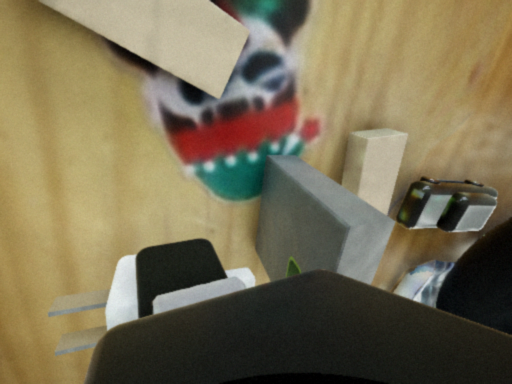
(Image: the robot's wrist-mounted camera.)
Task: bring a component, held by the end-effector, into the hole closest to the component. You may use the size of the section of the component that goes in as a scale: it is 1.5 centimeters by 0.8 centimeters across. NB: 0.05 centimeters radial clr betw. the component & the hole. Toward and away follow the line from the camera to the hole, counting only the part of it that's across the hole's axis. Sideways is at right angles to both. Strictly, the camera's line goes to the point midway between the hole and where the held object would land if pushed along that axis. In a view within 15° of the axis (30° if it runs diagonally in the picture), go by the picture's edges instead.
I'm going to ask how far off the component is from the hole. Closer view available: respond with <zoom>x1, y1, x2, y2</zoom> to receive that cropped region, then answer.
<zoom>70, 84, 370, 384</zoom>
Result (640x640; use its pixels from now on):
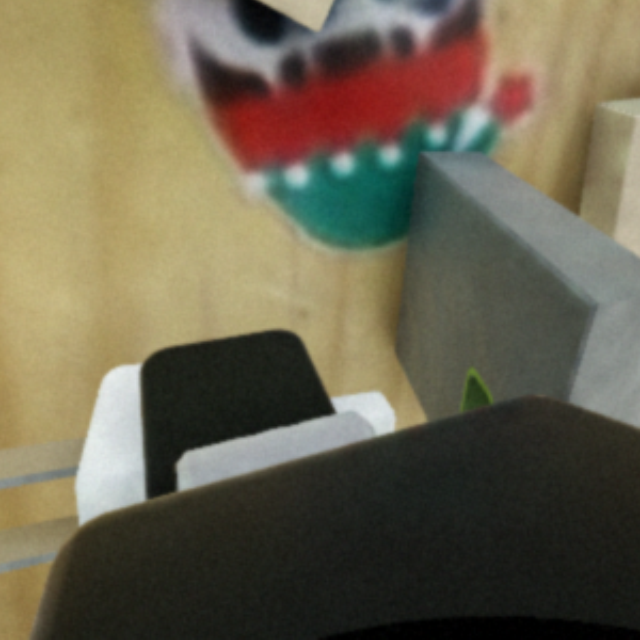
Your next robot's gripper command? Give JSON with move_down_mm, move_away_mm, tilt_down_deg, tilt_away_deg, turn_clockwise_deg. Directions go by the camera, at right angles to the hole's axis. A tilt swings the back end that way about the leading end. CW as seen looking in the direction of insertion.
{"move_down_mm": -0.4, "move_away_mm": 2.2, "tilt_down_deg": -1, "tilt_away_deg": 4, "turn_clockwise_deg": 9}
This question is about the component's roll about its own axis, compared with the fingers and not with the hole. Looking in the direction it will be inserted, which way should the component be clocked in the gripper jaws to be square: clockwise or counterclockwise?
Clockwise
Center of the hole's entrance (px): (473, 420)
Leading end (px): (387, 437)
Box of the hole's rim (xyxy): [457, 369, 492, 471]
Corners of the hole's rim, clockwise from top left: (470, 369), (492, 403), (477, 471), (457, 434)
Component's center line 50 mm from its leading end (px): (34, 504)
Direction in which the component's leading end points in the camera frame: [0.93, -0.03, 0.37]
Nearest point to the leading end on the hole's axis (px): (383, 435)
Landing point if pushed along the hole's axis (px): (479, 421)
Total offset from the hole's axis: 2 mm
